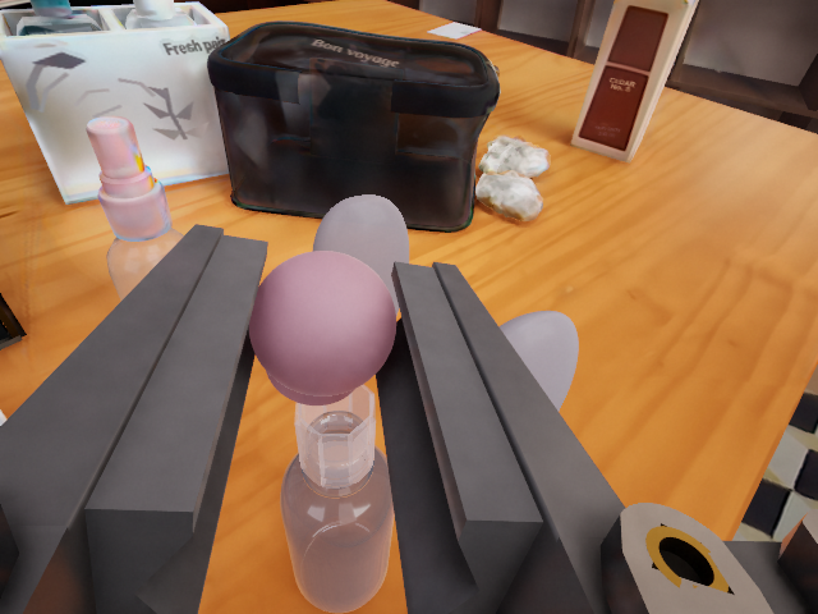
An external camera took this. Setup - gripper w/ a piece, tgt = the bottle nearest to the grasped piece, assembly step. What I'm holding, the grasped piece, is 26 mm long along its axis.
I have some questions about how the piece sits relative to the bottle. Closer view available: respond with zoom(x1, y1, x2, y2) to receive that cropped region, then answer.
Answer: zoom(160, 170, 530, 540)
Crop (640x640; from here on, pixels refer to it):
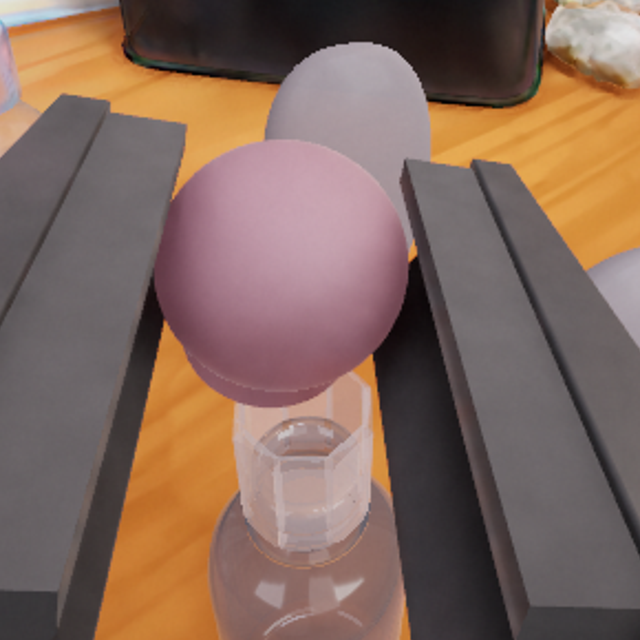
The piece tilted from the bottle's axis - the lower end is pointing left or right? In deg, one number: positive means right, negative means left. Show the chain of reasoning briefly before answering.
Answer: Lower end at [269, 331]
20 mm back along its center line: [294, 223]
If it were straight, that would be at [258, 194]
The difference has a component of 33.8 px right
At about 10.51 px/mm, that's 33.8 / 10.51 = 3.2 mm
Its upper end leans asin(3.2 / 20) = 9° that way, so its lower end points left
So: -9
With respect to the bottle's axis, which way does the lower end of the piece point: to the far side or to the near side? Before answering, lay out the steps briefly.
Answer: Lower end at [269, 331]
20 mm back along its center line: [294, 223]
If it were straight, that would be at [258, 194]
The difference has a component of 25.1 px to the near side
At about 6.75 px/mm, that's 25.1 / 6.75 = 3.7 mm
Its upper end leans asin(3.7 / 20) = 11° that way, so its lower end points to the far side
So: Far side
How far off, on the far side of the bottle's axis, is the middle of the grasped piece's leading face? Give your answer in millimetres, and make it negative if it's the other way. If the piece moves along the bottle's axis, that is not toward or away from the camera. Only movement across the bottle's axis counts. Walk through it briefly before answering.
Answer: Lower end at [269, 331], bottle at [303, 405]
Gap along the axis ≈ 16.3 mm
Pushed straight on, it lands at [275, 416]
Its miss has a component of 8.1 px to the near side
Scale that way ≈ 6.48 px/mm
Offset = 8.1 / 6.48 = 1.2 mm
So: -1.2
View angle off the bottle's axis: 36 deg
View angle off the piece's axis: 32 deg
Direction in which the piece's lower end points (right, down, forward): [-0.26, 0.60, 0.76]
